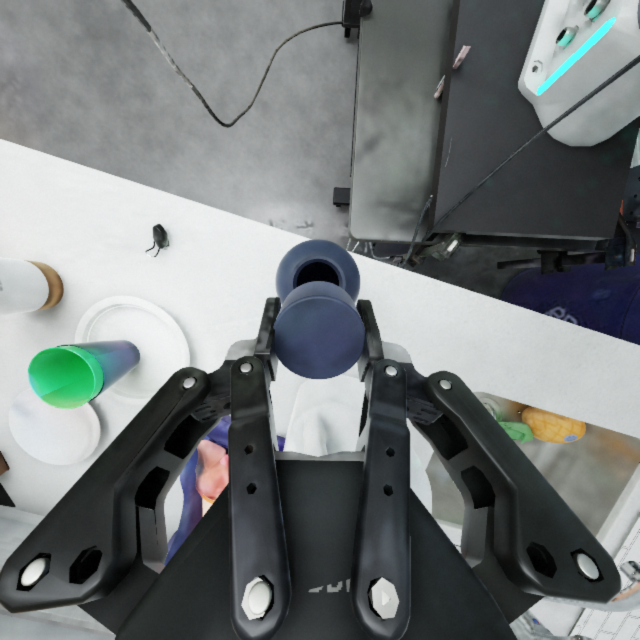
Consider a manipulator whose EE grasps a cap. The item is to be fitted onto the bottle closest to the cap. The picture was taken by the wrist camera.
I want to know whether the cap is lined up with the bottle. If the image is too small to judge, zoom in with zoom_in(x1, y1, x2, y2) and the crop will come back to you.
zoom_in(230, 200, 430, 400)
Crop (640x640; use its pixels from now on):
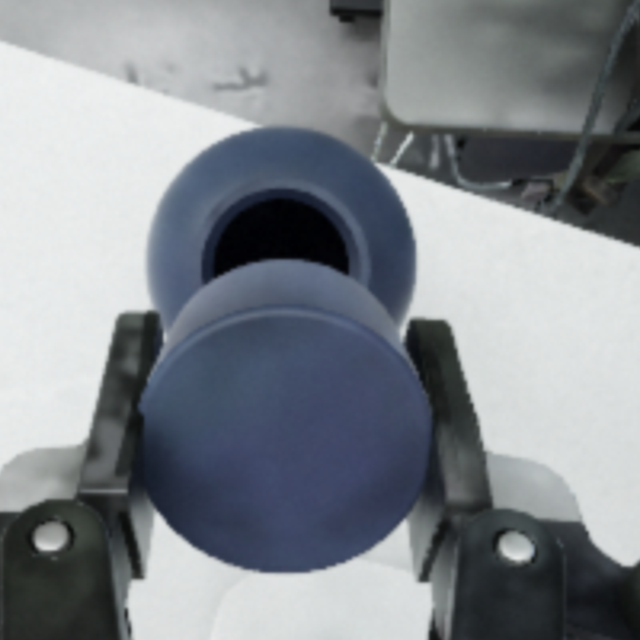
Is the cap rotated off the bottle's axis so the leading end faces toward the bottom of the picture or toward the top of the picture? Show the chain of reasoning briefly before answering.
Leading end at [283, 377]
20 mm back along its center line: [284, 427]
If it were straight, that would be at [284, 398]
The difference has a component of 29.7 px toward the bottom of the picture
At about 6.59 px/mm, that's 29.7 / 6.59 = 4.5 mm
Its back end leans asin(4.5 / 20) = 13° that way, so its leading end points toward the top of the picture
Answer: up
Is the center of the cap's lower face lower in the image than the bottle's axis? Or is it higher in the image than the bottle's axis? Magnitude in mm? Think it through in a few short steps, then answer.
Leading end at [283, 377], bottle at [280, 269]
Gap along the axis ≈ 25.4 mm
Pushed straight on, it lands at [283, 358]
Its miss has a component of 88.8 px toward the bottom of the picture
Scale that way ≈ 4.87 px/mm
Offset = 88.8 / 4.87 = 18.2 mm
Answer: lower, 18.2 mm
